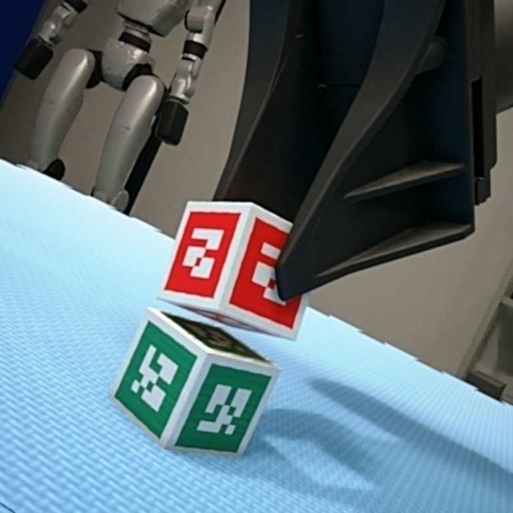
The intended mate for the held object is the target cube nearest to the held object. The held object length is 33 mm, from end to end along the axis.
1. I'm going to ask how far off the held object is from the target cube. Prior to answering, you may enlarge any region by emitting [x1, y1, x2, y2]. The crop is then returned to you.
[60, 180, 330, 450]
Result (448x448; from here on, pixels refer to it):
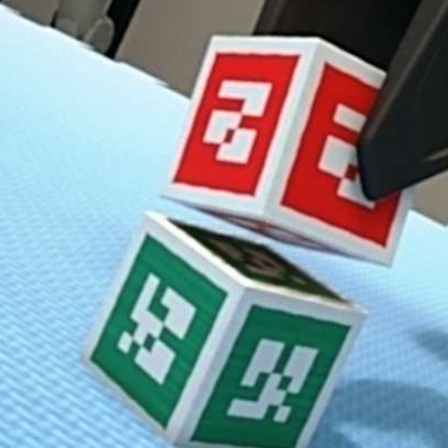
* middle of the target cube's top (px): (257, 261)
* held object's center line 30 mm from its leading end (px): (321, 82)
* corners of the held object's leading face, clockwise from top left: (157, 196), (259, 216), (392, 268), (285, 245)
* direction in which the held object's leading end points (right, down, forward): [-0.30, 0.94, -0.17]
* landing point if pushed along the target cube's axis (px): (260, 262)
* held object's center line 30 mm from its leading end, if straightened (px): (340, 86)
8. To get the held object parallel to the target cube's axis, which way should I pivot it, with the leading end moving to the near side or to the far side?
far side
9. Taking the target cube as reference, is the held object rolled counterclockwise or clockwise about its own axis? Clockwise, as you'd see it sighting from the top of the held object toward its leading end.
clockwise
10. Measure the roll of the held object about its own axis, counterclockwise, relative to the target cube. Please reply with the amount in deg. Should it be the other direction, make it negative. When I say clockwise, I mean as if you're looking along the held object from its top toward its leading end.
-7
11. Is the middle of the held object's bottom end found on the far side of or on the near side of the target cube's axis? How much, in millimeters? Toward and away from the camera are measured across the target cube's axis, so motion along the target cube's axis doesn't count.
far side, 0.5 mm
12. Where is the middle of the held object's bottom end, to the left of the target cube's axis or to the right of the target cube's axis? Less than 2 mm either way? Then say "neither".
neither
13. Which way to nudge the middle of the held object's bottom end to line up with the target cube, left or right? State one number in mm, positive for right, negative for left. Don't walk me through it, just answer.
-0.5
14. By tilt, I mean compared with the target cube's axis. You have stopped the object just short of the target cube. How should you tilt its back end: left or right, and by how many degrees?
Right, 7°
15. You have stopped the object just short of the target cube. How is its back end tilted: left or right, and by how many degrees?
Left, 7°
